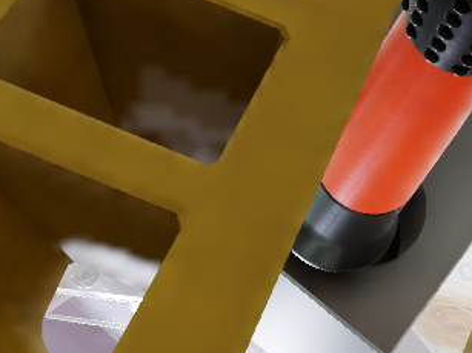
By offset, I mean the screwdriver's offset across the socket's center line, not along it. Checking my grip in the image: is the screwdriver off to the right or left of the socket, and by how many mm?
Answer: Left, 3.3 mm
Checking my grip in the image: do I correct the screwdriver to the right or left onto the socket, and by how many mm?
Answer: Right, 3.3 mm
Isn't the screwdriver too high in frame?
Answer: No
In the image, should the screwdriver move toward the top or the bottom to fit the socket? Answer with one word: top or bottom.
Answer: top
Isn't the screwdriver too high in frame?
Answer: No
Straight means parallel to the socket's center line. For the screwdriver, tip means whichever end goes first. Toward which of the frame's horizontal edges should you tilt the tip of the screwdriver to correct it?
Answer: Toward the bottom edge
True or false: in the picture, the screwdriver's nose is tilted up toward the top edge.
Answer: True
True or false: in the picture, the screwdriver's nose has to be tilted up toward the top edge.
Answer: False
